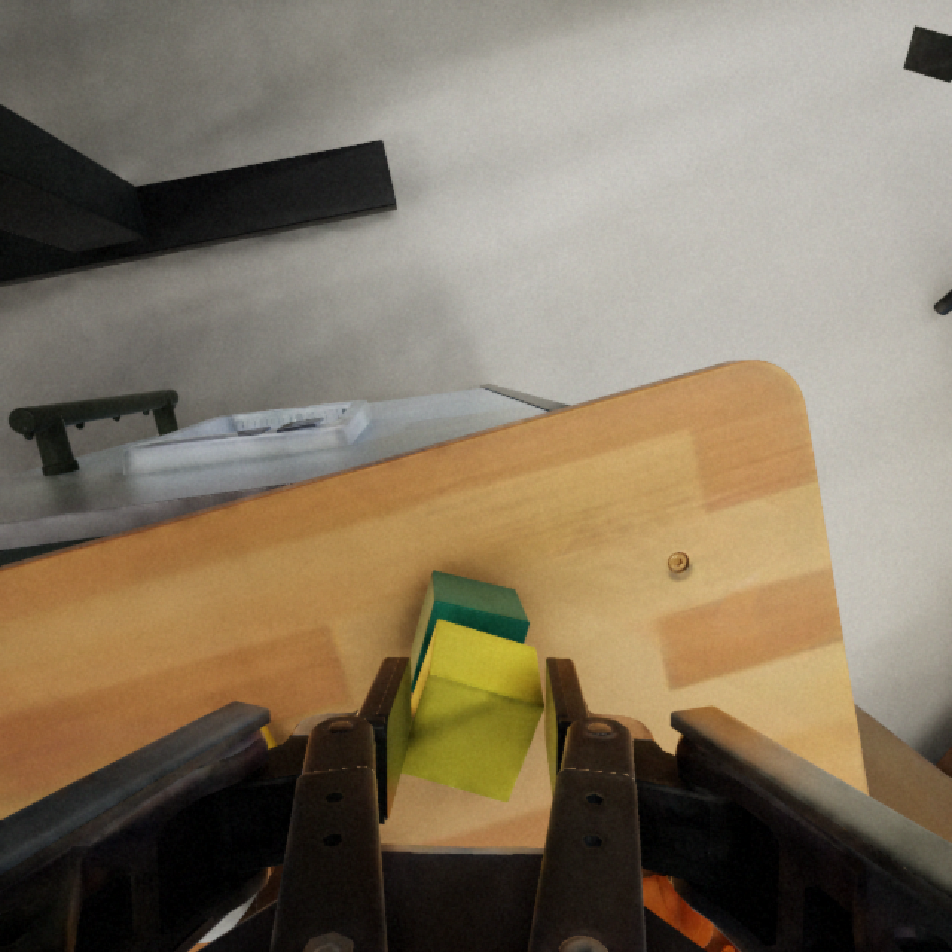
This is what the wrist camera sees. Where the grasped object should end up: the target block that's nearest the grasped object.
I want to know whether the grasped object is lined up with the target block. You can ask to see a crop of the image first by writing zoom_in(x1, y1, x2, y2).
zoom_in(360, 520, 610, 770)
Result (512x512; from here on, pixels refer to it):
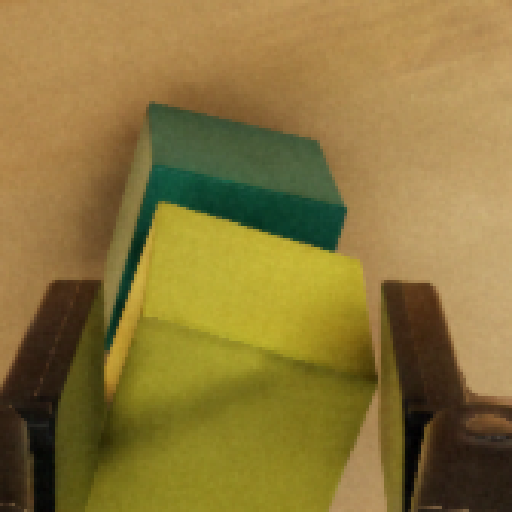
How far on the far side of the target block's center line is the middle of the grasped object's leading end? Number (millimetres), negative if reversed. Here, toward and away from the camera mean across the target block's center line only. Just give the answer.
3.1
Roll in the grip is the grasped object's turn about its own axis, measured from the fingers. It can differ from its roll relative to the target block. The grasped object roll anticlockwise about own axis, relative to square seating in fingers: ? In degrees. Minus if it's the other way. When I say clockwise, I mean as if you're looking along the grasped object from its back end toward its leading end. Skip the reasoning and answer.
-18
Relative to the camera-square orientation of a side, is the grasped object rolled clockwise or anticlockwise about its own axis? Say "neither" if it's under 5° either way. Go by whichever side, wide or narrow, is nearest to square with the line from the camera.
clockwise
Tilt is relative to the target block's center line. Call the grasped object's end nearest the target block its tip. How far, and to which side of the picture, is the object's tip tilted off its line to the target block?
7° to the right
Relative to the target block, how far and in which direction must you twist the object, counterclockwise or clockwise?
Twist it 2° counterclockwise.
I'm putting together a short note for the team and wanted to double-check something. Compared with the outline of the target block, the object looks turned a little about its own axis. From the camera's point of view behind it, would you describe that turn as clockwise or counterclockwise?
Clockwise
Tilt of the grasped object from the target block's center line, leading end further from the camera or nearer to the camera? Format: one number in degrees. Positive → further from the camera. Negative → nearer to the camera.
-3
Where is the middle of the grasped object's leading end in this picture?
[230, 318]
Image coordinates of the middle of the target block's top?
[225, 281]
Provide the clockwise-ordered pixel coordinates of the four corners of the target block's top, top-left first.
[152, 163], [351, 208], [295, 394], [100, 353]
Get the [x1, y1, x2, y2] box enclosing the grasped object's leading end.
[101, 199, 362, 433]
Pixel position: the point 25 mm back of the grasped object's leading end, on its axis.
[225, 430]
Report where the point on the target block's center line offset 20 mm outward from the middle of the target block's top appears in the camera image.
[237, 350]
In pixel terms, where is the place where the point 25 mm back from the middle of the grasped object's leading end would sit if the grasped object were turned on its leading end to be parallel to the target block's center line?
[246, 416]
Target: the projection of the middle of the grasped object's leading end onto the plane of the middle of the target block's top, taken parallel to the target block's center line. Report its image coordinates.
[227, 301]
